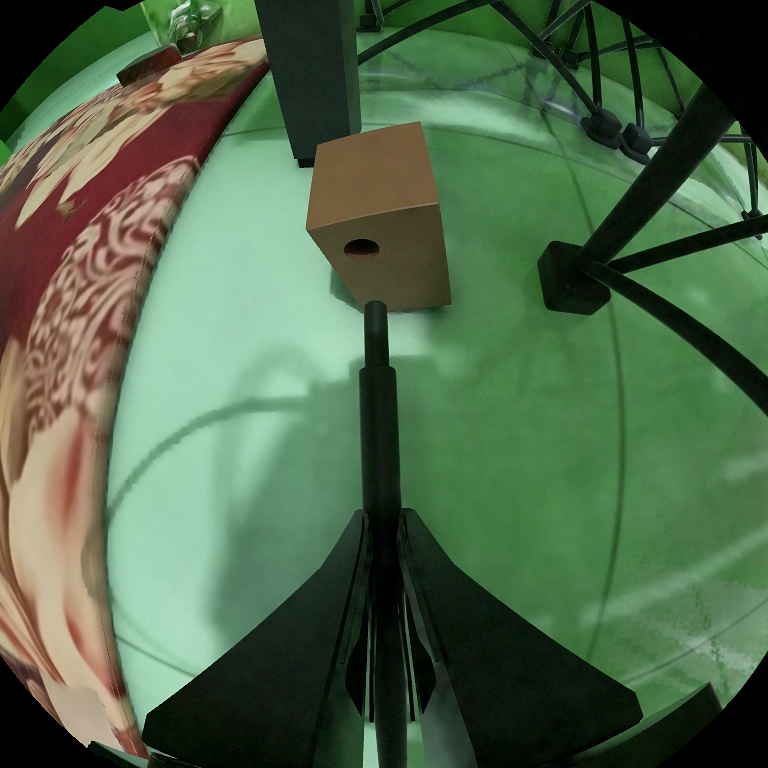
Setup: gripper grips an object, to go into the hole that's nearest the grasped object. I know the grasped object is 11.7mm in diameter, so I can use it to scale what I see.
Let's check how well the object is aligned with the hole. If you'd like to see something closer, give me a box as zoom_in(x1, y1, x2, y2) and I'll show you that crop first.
zoom_in(240, 210, 460, 430)
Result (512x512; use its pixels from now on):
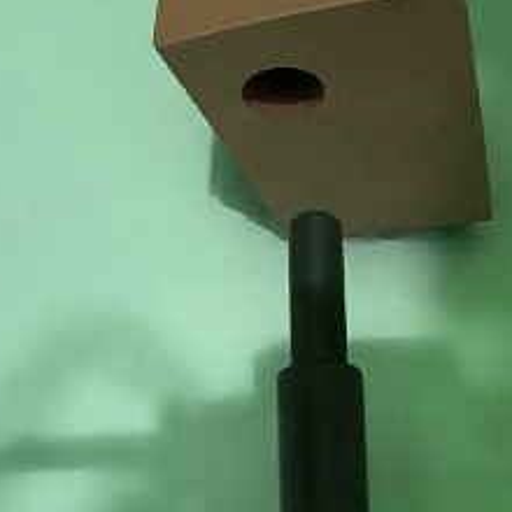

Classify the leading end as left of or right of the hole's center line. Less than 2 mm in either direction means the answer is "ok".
Right

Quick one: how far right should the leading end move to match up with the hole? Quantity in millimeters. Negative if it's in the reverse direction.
-4.3

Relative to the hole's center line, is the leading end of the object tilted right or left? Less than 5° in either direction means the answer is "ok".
ok

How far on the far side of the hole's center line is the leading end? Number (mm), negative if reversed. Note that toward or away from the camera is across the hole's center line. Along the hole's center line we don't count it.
+1.8

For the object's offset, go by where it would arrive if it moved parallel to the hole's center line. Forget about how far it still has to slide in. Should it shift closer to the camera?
Yes

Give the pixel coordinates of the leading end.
[314, 220]

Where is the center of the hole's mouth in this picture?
[283, 93]

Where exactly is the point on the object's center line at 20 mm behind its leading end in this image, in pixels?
[318, 353]

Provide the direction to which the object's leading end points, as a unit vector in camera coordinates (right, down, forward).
[-0.04, -0.97, 0.22]

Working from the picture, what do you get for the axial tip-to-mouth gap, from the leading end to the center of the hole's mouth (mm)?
22.0

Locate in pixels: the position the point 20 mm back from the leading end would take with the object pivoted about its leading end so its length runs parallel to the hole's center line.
[319, 353]
